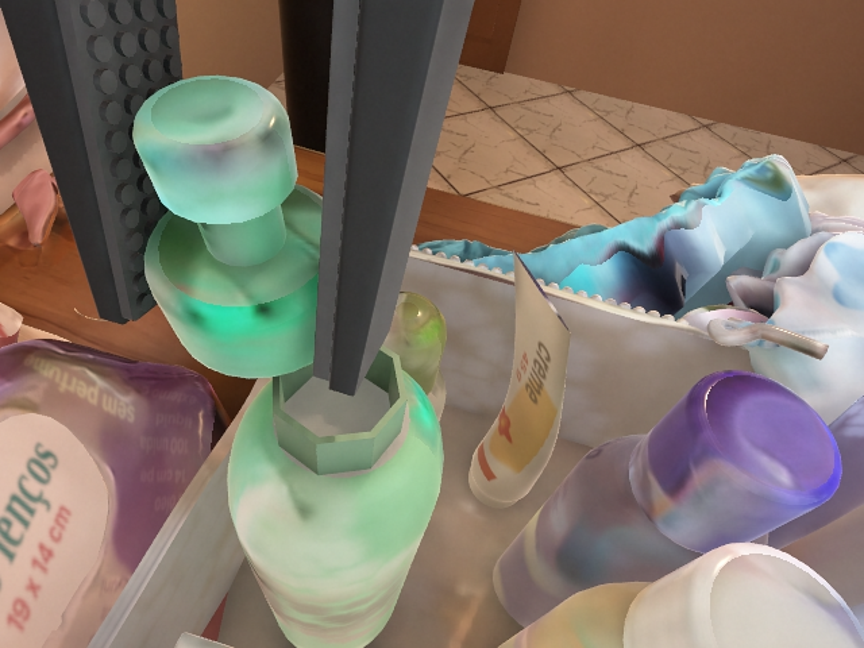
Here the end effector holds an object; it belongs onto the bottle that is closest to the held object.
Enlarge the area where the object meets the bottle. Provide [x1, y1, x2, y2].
[0, 70, 500, 570]
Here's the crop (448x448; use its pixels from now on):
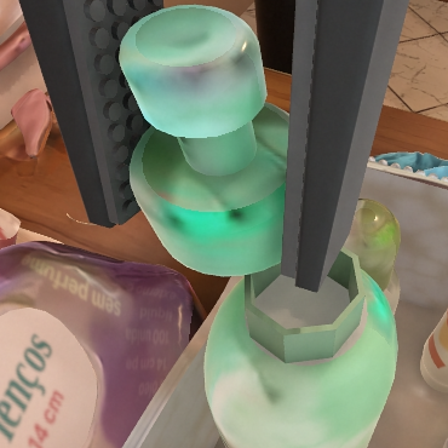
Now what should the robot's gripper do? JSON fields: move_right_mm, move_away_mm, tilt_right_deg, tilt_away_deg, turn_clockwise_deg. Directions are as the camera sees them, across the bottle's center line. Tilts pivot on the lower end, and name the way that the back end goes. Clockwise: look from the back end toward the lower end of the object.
{"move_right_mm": 12.6, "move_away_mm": -12.3, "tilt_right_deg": 4, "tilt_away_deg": 5, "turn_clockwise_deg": 0}
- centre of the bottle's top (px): (304, 279)
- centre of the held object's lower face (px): (239, 208)
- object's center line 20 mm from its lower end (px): (219, 143)
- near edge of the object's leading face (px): (242, 276)
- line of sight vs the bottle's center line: 33°
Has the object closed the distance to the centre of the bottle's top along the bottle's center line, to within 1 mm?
no
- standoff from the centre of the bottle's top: 11.8 mm
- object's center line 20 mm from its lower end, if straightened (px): (228, 136)
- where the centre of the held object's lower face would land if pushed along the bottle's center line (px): (244, 241)
